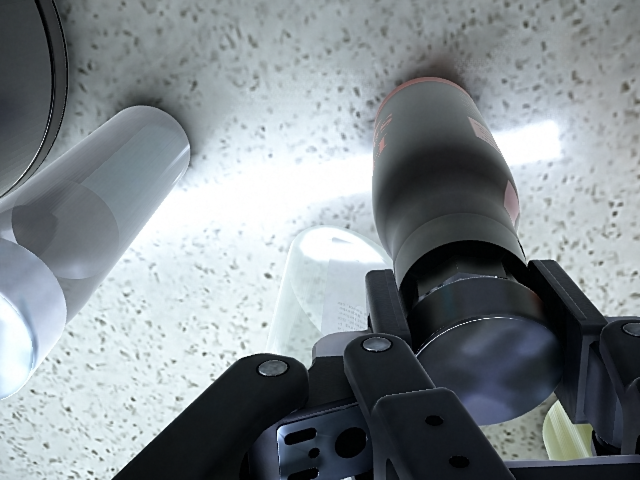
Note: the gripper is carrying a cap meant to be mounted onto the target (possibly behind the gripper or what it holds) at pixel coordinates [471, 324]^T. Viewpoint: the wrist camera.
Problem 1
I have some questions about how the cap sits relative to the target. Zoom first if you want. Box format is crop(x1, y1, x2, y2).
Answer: crop(400, 240, 620, 460)
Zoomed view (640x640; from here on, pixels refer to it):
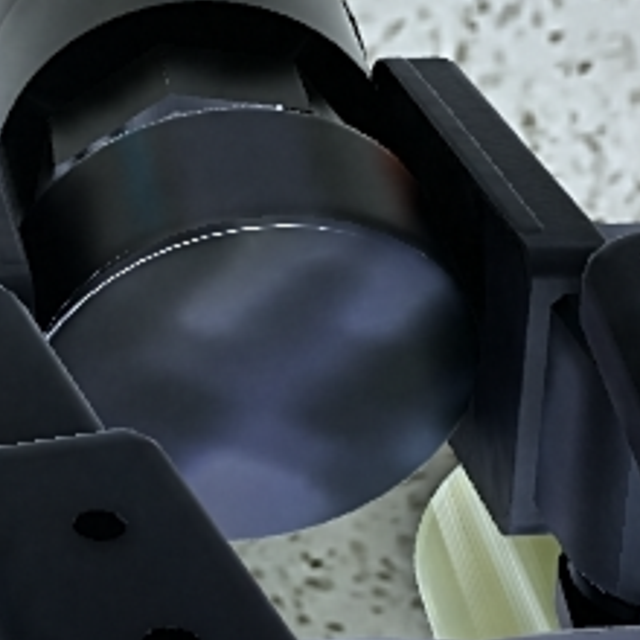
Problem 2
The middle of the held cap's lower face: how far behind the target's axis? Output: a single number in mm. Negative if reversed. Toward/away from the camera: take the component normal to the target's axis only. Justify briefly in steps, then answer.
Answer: Leading end at (215, 272), target at (208, 247)
Gap along the axis ≈ 3.9 mm
Pushed straight on, it lands at (208, 244)
Its miss has a component of 2.1 px toward the viewer
Scale that way ≈ 11.18 px/mm
Offset = 2.1 / 11.18 = 0.2 mm
So: -0.2
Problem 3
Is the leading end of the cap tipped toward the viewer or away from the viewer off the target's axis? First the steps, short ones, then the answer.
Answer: If it were straight, the cap would be seen about 33° from end-on
It's seen about 44° from end-on
Its back end leans 44 - 33 = 11° away from the viewer, so its leading end points toward the viewer
So: Toward
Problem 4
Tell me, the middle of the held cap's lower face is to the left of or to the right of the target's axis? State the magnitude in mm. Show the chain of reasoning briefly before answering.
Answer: Leading end at (215, 272), target at (208, 247)
Gap along the axis ≈ 3.9 mm
Pushed straight on, it lands at (208, 244)
Its miss has a component of 1.2 px to the right
Scale that way ≈ 13.27 px/mm
Offset = 1.2 / 13.27 = 0.1 mm
So: 0.1 mm right
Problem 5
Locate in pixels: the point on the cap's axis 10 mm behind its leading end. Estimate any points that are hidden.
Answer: (243, 367)
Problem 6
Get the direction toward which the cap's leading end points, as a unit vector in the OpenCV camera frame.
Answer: [-0.02, -0.57, 0.82]
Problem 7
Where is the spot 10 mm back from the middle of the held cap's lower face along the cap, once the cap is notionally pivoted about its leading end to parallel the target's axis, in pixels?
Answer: (232, 348)
